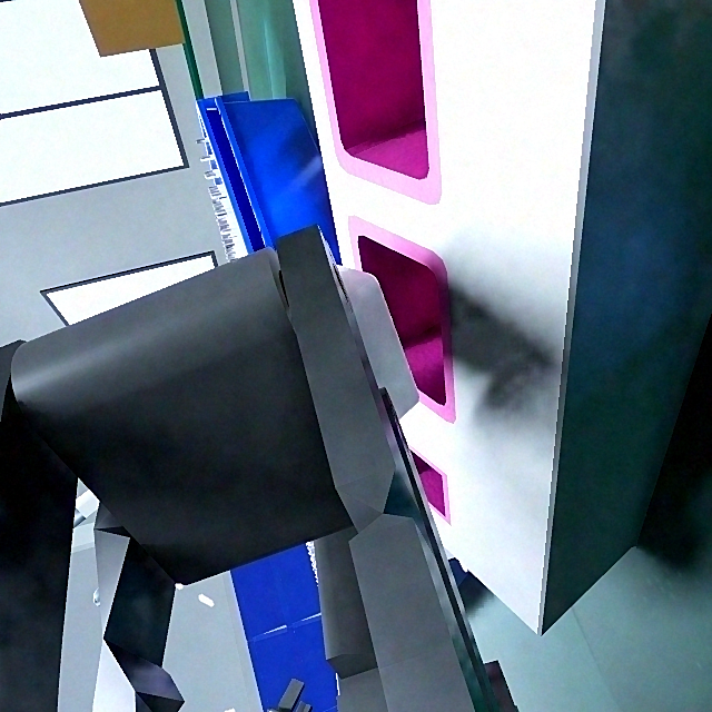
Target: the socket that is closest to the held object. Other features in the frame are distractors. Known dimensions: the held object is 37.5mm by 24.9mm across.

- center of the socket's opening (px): (402, 322)
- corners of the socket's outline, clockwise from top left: (355, 231), (436, 271), (447, 410), (376, 360)
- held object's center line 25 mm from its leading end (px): (287, 394)
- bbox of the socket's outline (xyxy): [355, 231, 447, 410]
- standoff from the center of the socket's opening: 12.9 mm
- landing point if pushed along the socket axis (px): (407, 306)
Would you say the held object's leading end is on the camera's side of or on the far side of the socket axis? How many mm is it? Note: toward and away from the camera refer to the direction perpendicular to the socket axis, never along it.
6.8 mm to the camera's side
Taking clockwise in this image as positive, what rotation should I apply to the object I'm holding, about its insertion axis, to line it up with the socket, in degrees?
+8°
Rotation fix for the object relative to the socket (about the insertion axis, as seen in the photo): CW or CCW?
CW
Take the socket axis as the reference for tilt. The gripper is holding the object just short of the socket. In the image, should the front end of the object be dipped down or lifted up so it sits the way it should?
down
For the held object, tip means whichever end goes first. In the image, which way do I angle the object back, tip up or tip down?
Tip down
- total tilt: 8 degrees
